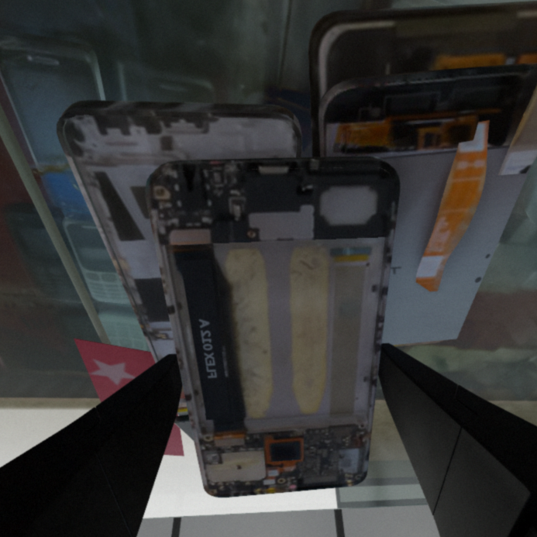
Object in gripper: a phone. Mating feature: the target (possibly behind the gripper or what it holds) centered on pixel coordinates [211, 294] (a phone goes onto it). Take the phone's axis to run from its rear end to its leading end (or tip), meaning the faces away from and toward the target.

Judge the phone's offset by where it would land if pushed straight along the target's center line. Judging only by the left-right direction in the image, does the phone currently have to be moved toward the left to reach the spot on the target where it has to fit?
Yes
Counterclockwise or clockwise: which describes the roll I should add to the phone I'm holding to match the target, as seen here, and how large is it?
Clockwise, 2°.
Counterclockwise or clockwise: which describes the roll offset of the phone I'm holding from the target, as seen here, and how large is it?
Counterclockwise, 2°.
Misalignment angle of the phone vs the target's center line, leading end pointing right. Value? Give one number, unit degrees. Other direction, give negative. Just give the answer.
2
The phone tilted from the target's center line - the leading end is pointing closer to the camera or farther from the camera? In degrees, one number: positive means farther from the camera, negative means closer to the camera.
19
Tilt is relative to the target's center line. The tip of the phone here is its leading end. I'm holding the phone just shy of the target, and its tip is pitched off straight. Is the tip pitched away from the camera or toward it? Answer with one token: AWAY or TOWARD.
AWAY
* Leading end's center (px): (281, 356)
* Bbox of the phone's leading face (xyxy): [142, 155, 397, 485]
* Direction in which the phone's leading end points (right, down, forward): [-0.10, -0.48, 0.87]
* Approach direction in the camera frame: [-0.08, -0.74, 0.67]
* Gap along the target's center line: 31.2 mm
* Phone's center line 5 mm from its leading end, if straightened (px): (282, 369)
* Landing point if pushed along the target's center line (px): (279, 290)
